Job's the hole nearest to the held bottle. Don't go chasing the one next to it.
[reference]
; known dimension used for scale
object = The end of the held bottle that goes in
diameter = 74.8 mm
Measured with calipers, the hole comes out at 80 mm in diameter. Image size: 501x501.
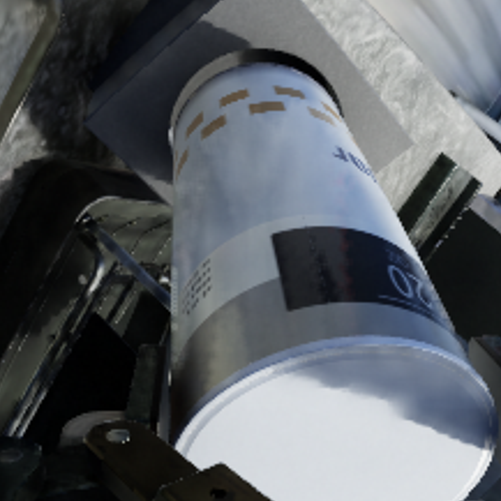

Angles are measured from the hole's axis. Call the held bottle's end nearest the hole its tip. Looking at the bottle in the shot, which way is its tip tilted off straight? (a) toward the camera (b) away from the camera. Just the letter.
a

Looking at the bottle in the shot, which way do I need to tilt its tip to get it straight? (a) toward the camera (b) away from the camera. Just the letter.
b

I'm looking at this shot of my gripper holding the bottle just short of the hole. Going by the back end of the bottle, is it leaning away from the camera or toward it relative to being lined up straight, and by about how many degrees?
Away from the camera, 2.9°

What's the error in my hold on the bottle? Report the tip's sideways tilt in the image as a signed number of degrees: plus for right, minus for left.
1.6°

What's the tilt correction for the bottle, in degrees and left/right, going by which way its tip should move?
1.6° left
